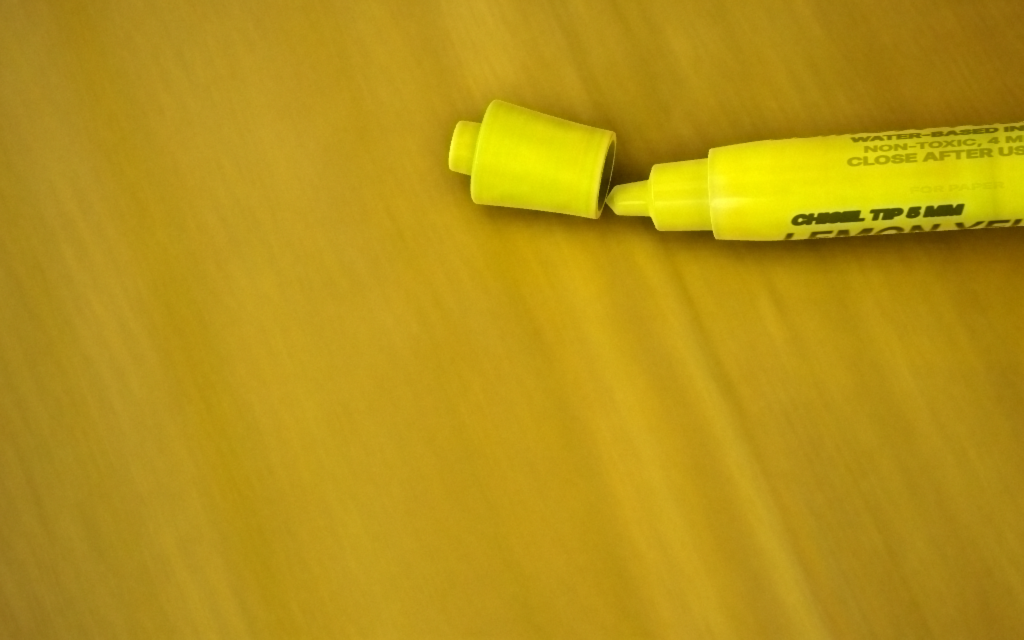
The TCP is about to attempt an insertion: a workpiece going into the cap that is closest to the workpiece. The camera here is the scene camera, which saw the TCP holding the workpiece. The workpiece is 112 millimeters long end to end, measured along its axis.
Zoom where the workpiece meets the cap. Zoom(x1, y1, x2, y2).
zoom(550, 90, 800, 340)
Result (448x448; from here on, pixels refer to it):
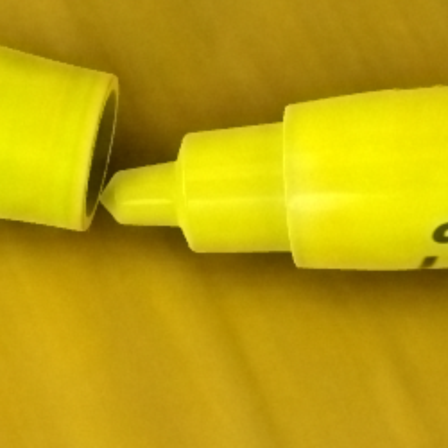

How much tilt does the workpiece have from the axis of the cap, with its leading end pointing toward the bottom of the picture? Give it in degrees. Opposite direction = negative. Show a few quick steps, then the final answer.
Leading end at (98, 199)
30 mm back along its center line: (403, 178)
If it were straight, that would be at (398, 259)
The difference has a component of 80.1 px toward the top of the picture
At about 10.28 px/mm, that's 80.1 / 10.28 = 7.8 mm
Its back end leans asin(7.8 / 30) = 15° that way, so its leading end points toward the bottom of the picture
So: +15

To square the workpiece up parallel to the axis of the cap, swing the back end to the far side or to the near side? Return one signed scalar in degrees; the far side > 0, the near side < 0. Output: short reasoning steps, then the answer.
If it were straight, the workpiece would be seen about 83° from end-on
It's seen about 82° from end-on
Its back end leans 83 - 82 = 1° to the near side, so its leading end points to the far side
So: +1

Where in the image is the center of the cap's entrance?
(100, 153)

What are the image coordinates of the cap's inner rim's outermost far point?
(108, 155)

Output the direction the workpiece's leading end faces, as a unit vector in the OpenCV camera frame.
[-0.99, 0.06, 0.16]

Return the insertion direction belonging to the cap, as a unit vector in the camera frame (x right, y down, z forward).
[-0.97, -0.20, 0.14]

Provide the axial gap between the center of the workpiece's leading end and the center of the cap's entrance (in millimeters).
0.7 mm

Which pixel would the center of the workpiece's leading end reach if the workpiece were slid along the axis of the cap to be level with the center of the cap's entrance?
(91, 197)
